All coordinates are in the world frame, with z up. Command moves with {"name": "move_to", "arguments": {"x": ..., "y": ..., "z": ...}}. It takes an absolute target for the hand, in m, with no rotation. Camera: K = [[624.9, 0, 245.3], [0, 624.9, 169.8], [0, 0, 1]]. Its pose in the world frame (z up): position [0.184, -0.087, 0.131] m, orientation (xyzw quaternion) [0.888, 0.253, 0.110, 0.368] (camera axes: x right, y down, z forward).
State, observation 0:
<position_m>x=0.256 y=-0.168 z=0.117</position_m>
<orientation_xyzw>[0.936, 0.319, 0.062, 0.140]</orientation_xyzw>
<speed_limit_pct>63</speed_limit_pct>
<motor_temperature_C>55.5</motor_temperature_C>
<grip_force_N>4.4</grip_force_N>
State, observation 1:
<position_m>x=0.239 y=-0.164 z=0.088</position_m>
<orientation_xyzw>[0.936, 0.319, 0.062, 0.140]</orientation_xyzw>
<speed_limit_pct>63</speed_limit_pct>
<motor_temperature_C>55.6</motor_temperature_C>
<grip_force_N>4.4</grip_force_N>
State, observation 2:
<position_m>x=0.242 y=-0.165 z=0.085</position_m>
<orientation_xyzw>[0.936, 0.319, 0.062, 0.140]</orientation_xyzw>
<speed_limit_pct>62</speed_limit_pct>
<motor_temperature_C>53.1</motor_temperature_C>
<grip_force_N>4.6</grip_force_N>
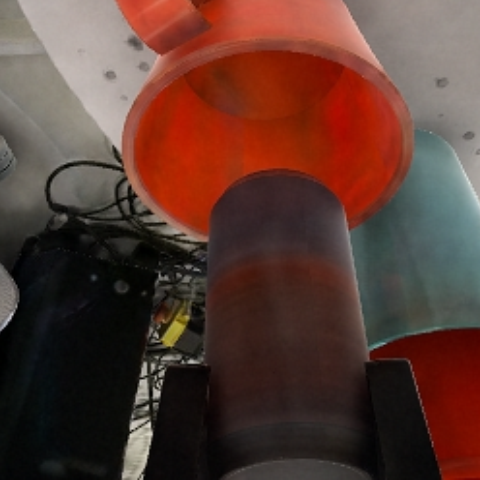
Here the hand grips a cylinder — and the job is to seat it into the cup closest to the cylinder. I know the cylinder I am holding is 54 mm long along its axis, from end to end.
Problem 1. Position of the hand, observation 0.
x=0.256 y=-0.168 z=0.117
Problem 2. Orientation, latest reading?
[0.936, 0.319, 0.062, 0.140]
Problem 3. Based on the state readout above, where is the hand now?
x=0.242 y=-0.165 z=0.085
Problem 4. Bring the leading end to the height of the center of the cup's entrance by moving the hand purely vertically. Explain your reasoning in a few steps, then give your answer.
Now at x=0.242 y=-0.165 z=0.085
Move by x=0.000 y=0.000 z=-0.005
x: 0.242 + 0.000 = 0.242
y: -0.165 + 0.000 = -0.165
z: 0.085 - 0.005 = 0.080
Answer: {"name": "move_to", "arguments": {"x": 0.242, "y": -0.165, "z": 0.080}}
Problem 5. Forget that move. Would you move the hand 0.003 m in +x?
{"name": "move_to", "arguments": {"x": 0.245, "y": -0.165, "z": 0.085}}
